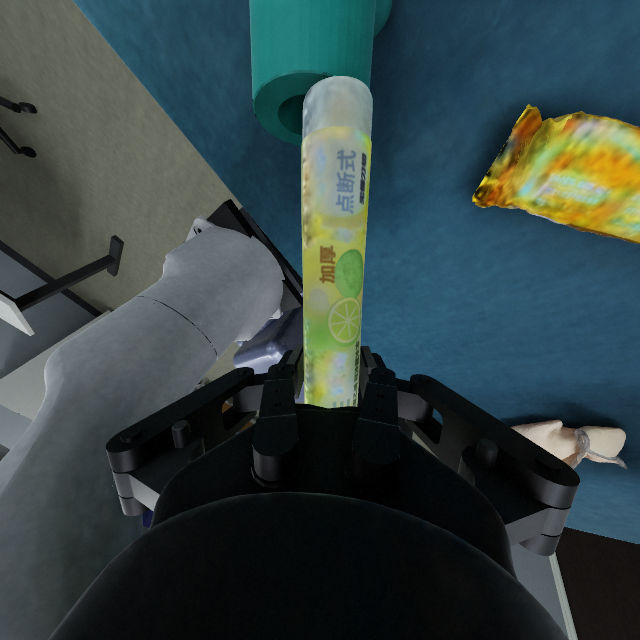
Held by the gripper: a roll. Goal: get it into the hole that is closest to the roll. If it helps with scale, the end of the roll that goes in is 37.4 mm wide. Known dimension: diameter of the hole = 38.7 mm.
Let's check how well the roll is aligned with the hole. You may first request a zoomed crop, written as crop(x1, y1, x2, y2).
crop(210, 0, 600, 390)
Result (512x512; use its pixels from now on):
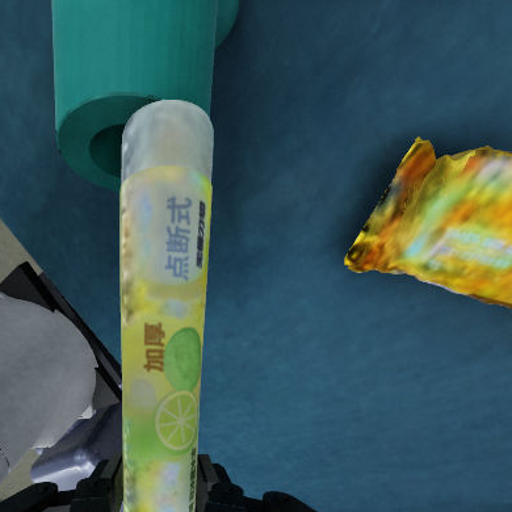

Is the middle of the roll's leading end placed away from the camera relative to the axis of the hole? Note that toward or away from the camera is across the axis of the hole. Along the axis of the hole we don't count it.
No

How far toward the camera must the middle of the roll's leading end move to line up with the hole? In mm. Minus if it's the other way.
-17.8

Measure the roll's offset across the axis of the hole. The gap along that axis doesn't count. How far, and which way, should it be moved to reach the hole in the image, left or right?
14.3 mm left

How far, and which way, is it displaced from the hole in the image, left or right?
14.3 mm right
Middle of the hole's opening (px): (132, 156)
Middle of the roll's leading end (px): (167, 133)
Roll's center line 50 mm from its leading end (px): (164, 273)
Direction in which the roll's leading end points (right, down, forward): [0.01, -0.97, -0.25]
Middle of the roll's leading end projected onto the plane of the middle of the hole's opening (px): (167, 128)
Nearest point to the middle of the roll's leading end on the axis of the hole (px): (132, 160)
